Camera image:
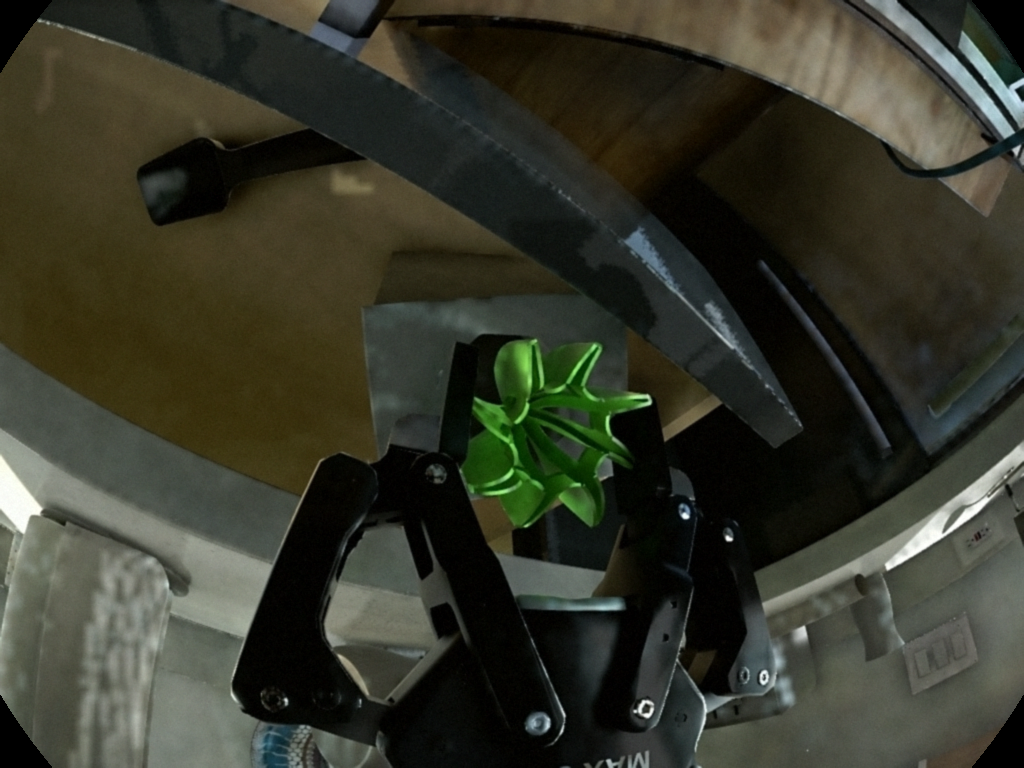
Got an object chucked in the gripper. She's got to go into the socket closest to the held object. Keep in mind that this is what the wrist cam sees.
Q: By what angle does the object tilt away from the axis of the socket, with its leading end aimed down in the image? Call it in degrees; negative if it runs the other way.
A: 2
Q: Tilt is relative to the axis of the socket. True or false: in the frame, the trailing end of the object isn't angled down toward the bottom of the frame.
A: True
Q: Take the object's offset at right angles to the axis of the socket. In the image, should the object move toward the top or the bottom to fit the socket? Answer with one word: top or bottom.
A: top
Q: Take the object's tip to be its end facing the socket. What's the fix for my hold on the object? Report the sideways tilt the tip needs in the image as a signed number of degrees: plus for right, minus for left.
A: 3°
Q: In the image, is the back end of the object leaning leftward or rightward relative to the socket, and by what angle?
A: Rightward, 3°
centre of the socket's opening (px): (506, 404)
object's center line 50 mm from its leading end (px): (567, 442)
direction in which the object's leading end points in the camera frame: [-0.30, -0.12, 0.95]
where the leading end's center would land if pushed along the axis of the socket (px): (510, 408)
